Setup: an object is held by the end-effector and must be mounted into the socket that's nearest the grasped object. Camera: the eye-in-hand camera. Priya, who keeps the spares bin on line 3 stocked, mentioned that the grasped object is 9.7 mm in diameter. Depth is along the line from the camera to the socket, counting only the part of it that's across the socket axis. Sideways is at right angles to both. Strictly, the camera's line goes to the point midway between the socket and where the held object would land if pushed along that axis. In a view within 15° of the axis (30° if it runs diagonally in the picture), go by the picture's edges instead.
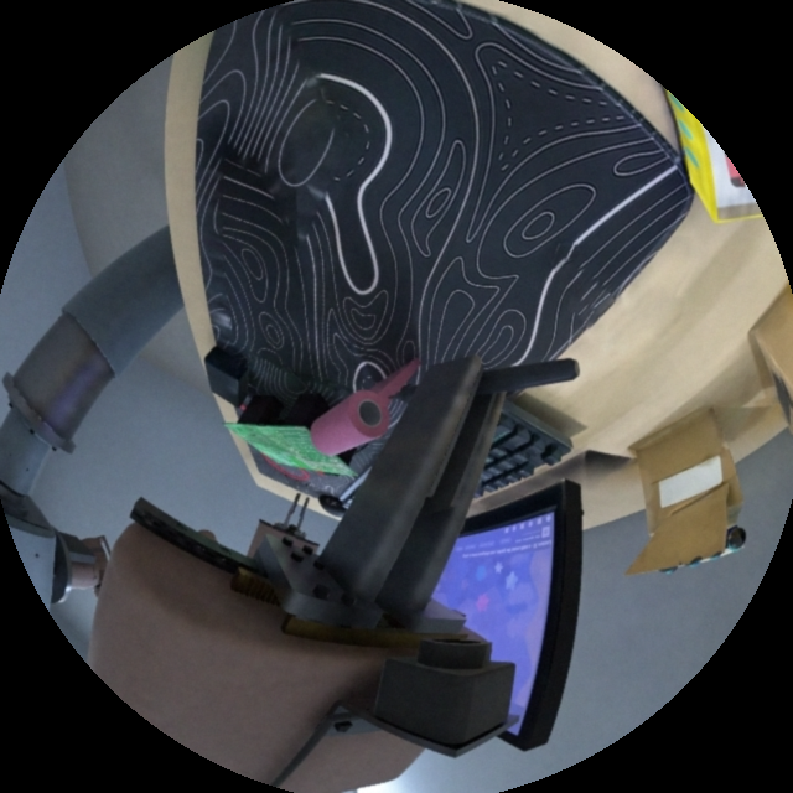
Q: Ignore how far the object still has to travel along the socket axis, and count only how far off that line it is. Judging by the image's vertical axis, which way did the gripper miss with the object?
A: Up

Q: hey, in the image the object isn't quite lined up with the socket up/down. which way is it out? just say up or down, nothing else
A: up

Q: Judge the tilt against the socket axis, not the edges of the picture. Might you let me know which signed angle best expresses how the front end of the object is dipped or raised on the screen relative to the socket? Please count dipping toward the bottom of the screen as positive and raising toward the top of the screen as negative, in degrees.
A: -12°

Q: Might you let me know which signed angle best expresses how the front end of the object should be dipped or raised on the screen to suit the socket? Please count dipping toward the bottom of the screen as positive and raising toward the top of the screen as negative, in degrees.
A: +12°

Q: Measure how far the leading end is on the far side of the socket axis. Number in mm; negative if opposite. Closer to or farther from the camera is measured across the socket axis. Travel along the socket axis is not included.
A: -1.1

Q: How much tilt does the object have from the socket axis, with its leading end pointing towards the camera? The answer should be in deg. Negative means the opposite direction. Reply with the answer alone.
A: -12

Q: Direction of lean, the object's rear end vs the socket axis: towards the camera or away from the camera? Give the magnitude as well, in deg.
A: 12° towards

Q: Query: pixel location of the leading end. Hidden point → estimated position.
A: (387, 397)

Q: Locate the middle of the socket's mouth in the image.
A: (370, 413)

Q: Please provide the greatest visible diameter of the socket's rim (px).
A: 26

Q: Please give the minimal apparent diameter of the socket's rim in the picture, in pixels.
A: 20

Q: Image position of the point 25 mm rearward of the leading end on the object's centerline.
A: (417, 392)

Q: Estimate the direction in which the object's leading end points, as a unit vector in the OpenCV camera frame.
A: [-0.58, 0.09, 0.81]

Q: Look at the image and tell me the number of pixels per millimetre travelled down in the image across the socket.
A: 1.7

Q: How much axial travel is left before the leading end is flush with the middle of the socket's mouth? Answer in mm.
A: 20.6 mm

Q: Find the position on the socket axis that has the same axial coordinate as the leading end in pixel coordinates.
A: (391, 401)

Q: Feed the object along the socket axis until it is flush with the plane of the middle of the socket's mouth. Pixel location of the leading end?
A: (366, 409)
